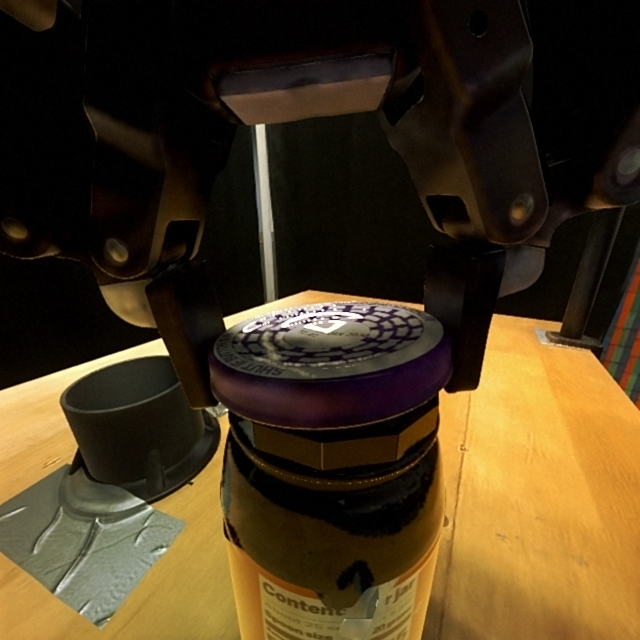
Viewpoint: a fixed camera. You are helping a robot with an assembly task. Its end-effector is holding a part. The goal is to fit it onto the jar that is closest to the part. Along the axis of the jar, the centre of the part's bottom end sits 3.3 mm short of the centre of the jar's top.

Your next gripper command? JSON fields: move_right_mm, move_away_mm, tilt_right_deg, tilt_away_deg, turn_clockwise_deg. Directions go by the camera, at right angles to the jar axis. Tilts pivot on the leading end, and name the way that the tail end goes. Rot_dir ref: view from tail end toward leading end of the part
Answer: {"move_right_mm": 1.3, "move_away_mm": -1.2, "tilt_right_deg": 5, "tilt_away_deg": -2, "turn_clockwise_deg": 0}
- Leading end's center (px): [328, 355]
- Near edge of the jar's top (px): [333, 443]
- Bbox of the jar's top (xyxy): [228, 331, 440, 441]
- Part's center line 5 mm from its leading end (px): [327, 339]
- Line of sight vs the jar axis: 62°
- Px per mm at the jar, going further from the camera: 1.6
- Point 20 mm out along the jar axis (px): [333, 302]
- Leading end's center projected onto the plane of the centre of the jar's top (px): [328, 365]
